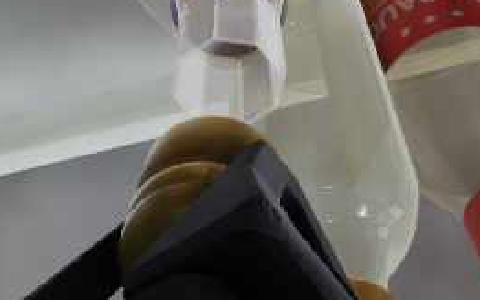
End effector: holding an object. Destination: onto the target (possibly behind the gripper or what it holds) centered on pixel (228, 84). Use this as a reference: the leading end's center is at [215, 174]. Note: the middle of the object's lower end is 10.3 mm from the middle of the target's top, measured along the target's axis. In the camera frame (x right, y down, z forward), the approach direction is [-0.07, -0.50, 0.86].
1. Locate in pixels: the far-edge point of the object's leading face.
[213, 230]
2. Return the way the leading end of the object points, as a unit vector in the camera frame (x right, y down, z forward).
[0.01, -0.37, 0.93]
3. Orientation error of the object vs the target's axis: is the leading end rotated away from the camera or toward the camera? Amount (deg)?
away, 8°
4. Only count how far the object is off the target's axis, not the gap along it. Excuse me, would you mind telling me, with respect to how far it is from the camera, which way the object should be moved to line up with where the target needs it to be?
Nearer the camera
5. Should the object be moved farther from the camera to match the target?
No
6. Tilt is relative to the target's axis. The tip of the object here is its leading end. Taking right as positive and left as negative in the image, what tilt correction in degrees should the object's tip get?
-5°
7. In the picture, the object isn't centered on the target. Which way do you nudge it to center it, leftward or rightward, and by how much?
Rightward, 2.9 mm
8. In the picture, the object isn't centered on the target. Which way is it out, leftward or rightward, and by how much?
Leftward, 2.9 mm
